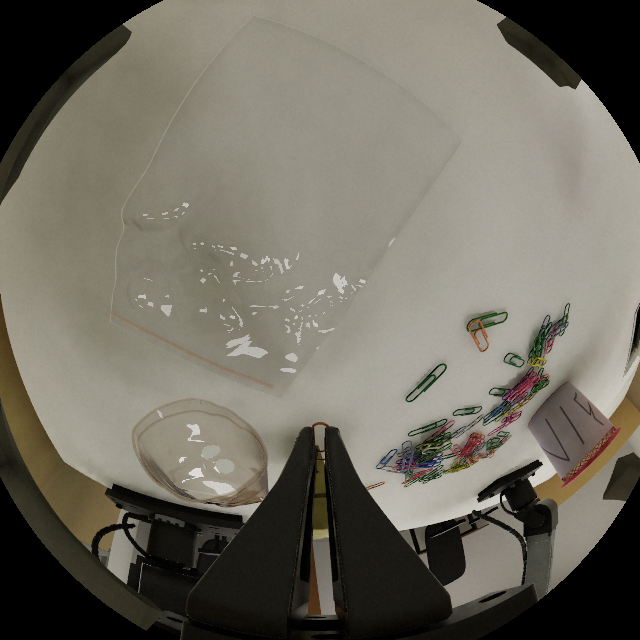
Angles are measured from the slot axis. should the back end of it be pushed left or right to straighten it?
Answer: right

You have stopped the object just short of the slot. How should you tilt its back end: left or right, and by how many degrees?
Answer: Right, 7°

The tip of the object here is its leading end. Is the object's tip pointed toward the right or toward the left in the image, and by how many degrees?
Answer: Toward the right, 7°

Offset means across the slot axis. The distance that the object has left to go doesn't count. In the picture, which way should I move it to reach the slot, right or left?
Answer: right

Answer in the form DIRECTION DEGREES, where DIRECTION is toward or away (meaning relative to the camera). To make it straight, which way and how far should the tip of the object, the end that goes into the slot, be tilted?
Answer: toward 2

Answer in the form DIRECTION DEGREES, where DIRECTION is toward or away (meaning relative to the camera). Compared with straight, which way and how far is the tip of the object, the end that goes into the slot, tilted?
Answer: away 2

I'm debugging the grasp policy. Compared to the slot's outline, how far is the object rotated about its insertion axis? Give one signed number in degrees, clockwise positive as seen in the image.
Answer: 10°

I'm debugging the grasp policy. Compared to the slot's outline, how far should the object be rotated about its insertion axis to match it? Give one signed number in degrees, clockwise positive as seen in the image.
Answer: -10°

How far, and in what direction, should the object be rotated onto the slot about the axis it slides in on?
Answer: 10 degrees counterclockwise

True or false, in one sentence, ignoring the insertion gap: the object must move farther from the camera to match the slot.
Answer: False, it must not move farther from the camera.
